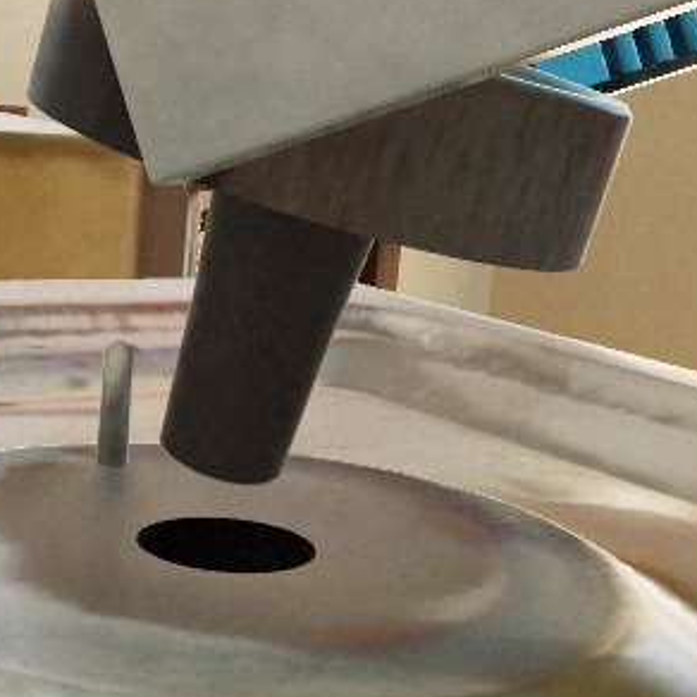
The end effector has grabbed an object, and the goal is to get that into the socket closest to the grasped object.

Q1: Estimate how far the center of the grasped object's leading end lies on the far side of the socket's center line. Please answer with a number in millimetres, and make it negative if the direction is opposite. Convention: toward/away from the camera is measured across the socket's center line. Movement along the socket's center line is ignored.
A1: -1.4

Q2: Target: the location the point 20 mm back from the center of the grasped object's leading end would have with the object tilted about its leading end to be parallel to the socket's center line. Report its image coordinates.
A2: (233, 291)

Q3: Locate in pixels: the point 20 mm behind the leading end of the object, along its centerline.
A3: (268, 299)

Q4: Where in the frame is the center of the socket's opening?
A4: (226, 544)

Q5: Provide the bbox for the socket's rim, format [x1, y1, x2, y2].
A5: [136, 517, 315, 574]

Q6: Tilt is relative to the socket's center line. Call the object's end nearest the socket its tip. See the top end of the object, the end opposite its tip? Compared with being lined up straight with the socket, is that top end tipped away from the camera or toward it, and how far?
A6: Toward the camera, 3.8 degrees.

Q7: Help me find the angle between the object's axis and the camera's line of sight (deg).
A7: 71.9

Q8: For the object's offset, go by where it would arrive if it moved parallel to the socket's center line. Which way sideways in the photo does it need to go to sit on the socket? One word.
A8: right

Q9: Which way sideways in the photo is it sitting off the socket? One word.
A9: left

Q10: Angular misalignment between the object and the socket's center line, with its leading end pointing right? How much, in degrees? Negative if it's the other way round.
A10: -11.6

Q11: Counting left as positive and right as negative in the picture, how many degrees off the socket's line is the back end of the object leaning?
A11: -11.6°

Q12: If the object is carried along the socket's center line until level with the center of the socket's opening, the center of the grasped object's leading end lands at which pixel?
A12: (211, 546)

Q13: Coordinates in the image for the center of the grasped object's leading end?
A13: (218, 461)
